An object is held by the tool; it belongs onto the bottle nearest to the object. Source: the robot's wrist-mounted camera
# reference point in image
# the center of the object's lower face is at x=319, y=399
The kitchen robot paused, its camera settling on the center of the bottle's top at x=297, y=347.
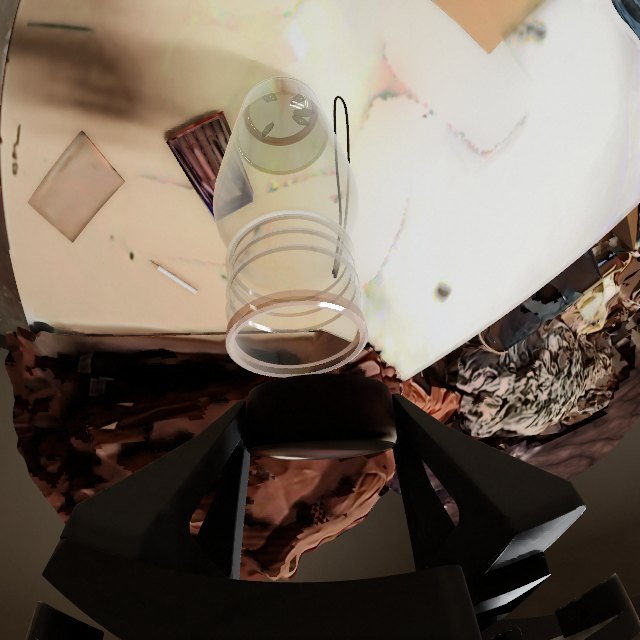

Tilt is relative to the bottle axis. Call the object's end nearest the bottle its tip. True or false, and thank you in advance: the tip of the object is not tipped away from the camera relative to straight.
True
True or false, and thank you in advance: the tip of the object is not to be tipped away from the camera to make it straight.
False
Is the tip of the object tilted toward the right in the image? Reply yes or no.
yes
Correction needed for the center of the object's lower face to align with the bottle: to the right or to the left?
left
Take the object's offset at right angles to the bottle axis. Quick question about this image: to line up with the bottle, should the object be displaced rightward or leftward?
It should be displaced leftward.
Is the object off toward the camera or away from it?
away
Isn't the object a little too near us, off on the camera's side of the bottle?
No
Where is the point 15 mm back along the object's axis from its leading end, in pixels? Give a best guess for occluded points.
x=320, y=438
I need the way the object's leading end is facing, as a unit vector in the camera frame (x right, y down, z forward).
[-0.05, -0.85, 0.52]
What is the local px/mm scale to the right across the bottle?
3.1
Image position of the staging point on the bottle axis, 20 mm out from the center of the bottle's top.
x=303, y=406
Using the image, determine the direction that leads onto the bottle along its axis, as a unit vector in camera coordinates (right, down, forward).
[-0.12, -0.81, 0.58]
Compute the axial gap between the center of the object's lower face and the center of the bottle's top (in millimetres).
9.5
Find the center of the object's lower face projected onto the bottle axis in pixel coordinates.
x=300, y=374
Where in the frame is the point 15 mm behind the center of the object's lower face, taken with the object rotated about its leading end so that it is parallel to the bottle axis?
x=323, y=437
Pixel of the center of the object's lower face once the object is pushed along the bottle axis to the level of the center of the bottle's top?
x=316, y=376
